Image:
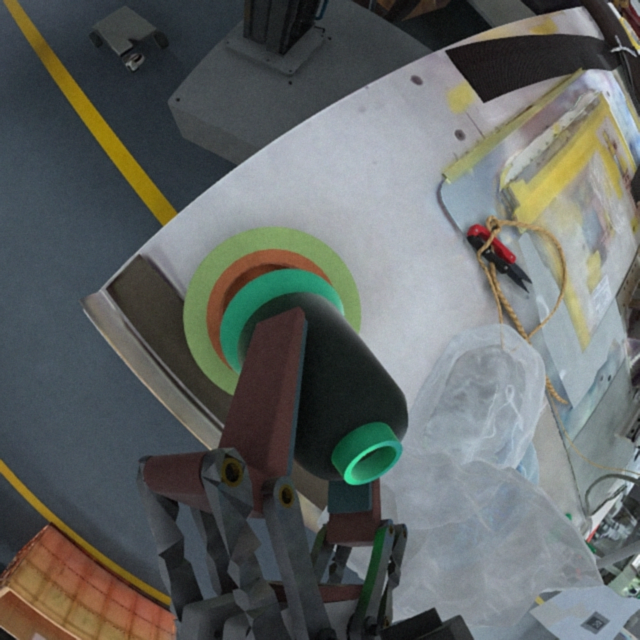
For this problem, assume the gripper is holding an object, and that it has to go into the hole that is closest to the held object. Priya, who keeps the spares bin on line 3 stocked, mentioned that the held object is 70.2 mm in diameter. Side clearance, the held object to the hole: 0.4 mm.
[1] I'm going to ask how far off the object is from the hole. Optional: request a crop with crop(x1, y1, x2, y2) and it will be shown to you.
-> crop(130, 160, 490, 520)
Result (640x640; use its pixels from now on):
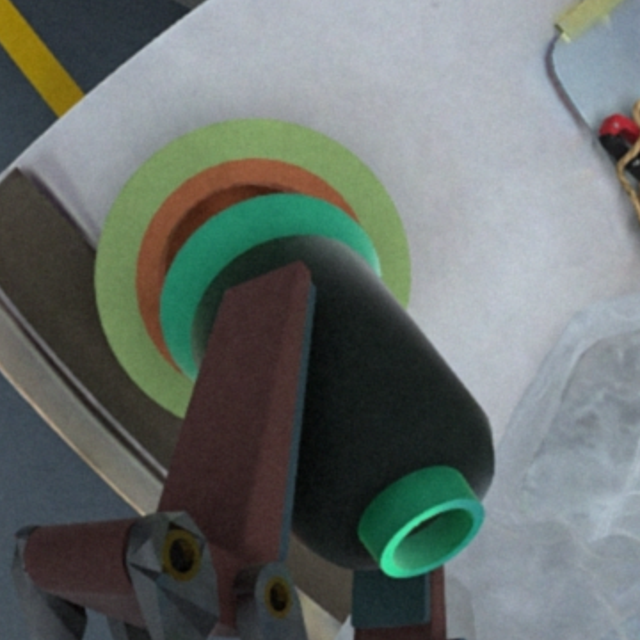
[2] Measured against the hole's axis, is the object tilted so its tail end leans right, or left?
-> right
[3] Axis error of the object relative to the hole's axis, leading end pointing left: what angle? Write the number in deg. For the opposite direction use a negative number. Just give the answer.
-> 11
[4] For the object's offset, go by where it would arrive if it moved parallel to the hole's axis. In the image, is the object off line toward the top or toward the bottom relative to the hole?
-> Toward the bottom
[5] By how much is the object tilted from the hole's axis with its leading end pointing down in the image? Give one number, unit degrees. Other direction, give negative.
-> -21
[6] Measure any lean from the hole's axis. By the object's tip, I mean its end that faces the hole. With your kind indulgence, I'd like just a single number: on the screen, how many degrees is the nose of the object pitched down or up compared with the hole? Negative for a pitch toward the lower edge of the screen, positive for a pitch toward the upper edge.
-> +21°
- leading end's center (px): [273, 303]
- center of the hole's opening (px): [255, 281]
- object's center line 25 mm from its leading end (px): [300, 349]
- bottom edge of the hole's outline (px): [258, 378]
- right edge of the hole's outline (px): [353, 278]
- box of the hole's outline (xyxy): [158, 181, 351, 377]
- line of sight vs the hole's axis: 8°
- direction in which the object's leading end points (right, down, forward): [-0.38, -0.46, 0.80]
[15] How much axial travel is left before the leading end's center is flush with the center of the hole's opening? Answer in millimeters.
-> Unclear when looking along the axis: about 17 to 39 mm. A side view would help.
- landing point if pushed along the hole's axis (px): [264, 289]
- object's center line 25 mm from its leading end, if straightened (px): [283, 318]
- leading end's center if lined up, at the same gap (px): [263, 294]
